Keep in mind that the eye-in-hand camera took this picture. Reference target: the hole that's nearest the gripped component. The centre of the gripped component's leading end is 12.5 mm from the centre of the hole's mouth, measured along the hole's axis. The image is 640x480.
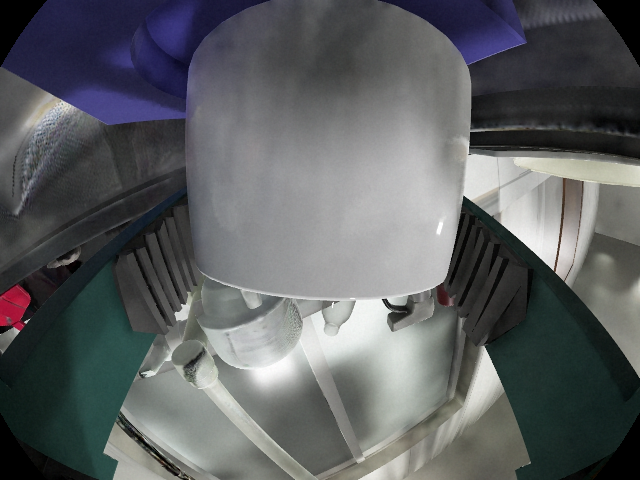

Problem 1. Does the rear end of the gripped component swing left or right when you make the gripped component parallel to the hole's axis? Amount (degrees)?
1° right
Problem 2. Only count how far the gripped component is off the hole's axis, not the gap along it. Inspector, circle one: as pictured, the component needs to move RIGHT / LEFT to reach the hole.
Left
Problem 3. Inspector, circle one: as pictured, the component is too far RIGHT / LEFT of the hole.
Right
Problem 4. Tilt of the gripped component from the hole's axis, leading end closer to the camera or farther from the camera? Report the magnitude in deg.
5° farther
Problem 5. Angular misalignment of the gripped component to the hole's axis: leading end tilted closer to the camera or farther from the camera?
farther
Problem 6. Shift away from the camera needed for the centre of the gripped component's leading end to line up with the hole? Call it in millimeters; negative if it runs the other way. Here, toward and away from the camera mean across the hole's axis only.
7.6
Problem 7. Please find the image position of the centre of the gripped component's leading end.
[329, 95]
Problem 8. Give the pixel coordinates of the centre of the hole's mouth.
[256, 69]
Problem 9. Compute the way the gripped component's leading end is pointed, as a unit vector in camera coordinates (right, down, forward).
[0.05, -1.00, -0.08]
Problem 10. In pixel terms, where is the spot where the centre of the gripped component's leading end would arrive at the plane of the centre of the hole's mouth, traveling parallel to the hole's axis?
[330, 62]
